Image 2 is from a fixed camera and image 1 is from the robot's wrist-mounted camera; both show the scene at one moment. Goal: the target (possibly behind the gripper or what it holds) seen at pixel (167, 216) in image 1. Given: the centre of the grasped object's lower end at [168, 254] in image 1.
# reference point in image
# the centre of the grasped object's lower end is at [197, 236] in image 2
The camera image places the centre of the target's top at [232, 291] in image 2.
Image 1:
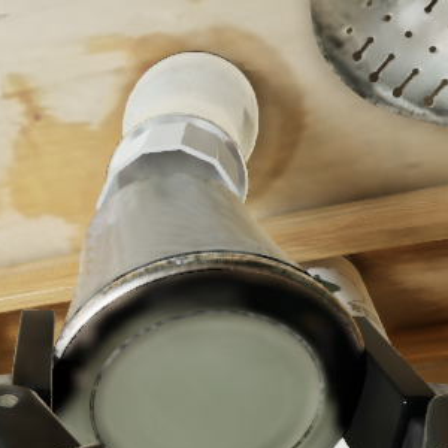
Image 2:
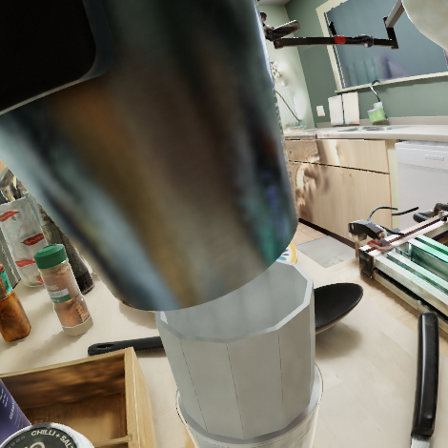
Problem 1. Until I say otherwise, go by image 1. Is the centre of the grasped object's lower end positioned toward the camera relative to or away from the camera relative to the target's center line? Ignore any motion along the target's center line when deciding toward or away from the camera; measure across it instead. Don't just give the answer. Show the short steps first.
Image 1: leading end at [168, 254], target at [167, 216]
Image 2: leading end at [197, 236], target at [232, 291]
Let g be the gap along the axis, d the offset away from image 1's camera, and s the offset to the right in image 1
s ≈ 2.7 mm
In image 1 it looks 9.8 mm out along the axis: 0.3 g + 0.96 d - 0.02 s = 9.8
In image 2 it looks 14.1 mm out along the axis: 0.87 g + 0.09 d - 0.48 s = 14.1
Solving: g = 17.2 mm, d = 4.9 mm
Final answer: away

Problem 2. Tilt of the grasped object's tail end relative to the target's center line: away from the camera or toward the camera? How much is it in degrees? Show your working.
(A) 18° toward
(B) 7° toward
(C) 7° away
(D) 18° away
Leading end at [168, 254]
50 mm back along its center line: [196, 369]
If it were straight, that would be at [151, 335]
The difference has a component of 26.5 px away from the camera
At about 4.21 px/mm, that's 26.5 / 4.21 = 6.3 mm
Its tail end leans asin(6.3 / 50) = 7° that way, so its leading end points toward the camera
Final answer: C

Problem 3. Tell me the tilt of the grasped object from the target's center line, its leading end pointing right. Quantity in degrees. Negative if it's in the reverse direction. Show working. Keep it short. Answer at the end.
Leading end at [168, 254]
50 mm back along its center line: [196, 369]
If it were straight, that would be at [151, 335]
The difference has a component of 52.9 px right
At about 4.79 px/mm, that's 52.9 / 4.79 = 11.0 mm
Its tail end leans asin(11.0 / 50) = 13° that way, so its leading end points left
Final answer: -13
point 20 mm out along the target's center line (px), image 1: [162, 238]
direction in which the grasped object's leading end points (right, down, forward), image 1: [0.00, -0.57, 0.82]
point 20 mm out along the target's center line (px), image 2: [217, 217]
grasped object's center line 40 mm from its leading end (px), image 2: [120, 72]
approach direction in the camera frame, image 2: [0.23, 0.93, 0.29]
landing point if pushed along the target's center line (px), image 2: [211, 298]
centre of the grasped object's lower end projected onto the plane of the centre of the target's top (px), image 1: [173, 234]

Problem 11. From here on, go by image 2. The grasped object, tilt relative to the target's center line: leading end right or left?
right

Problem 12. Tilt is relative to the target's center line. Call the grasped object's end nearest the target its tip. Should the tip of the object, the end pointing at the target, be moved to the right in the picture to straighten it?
No
